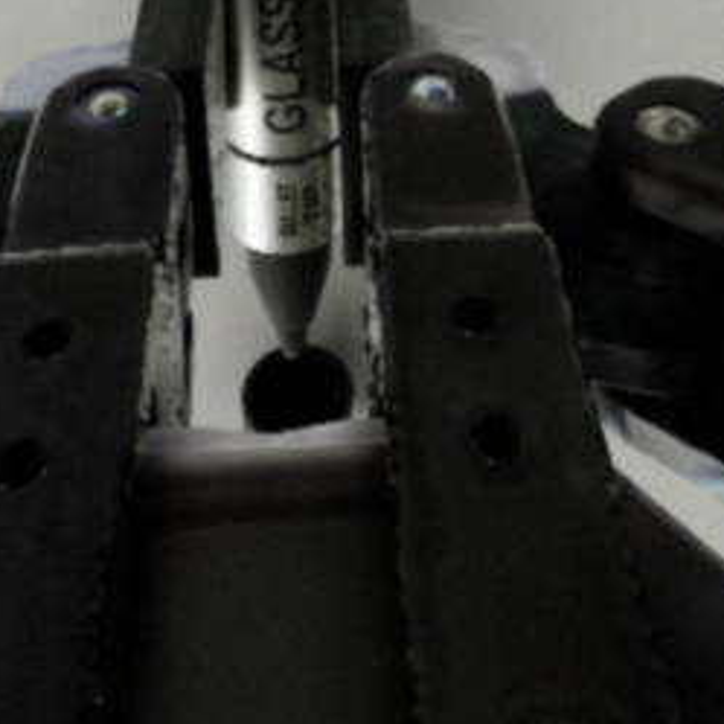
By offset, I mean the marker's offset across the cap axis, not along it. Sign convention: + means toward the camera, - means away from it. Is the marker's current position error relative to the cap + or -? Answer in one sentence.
The error is +.
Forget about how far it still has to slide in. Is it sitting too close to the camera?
Yes
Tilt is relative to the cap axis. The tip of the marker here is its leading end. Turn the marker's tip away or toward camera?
away
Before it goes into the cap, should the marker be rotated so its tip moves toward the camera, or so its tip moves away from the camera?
It should be rotated so its tip moves away from the camera.
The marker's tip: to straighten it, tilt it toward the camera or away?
Away, by 3°.
